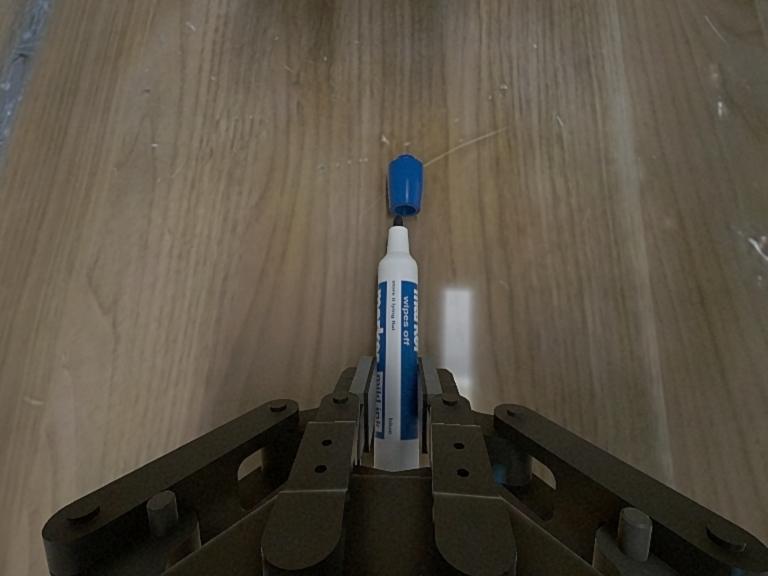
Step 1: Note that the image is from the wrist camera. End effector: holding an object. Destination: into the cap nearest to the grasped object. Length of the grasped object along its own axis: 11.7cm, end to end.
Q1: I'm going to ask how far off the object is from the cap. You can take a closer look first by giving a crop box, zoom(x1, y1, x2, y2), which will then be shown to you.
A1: zoom(350, 190, 450, 290)
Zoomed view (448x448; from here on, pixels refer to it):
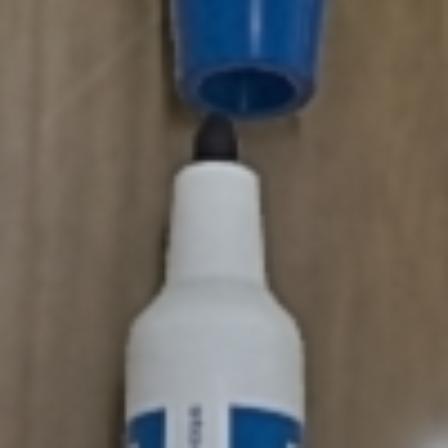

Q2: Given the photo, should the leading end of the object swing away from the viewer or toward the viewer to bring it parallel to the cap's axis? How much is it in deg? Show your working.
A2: If it were straight, the object would be seen about 65° from end-on
It's seen about 64° from end-on
Its back end leans 65 - 64 = 1° toward the viewer, so its leading end points away from the viewer
Answer: 1° toward

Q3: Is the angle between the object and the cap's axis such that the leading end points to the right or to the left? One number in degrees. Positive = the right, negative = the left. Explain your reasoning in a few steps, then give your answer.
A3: Leading end at x=211, y=105
30 mm back along its center line: x=209, y=371
If it were straight, that would be at x=205, y=373
The difference has a component of 3.8 px to the right
At about 9.67 px/mm, that's 3.8 / 9.67 = 0.4 mm
Its back end leans asin(0.4 / 30) = 1° that way, so its leading end points to the left
Answer: -1
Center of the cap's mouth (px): x=246, y=92
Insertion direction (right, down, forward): [0.03, -0.97, 0.23]
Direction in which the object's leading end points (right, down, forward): [0.02, -0.97, 0.25]
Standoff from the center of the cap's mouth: 2.9 mm
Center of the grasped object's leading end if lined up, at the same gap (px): x=246, y=116
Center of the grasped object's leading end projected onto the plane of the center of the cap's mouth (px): x=212, y=80
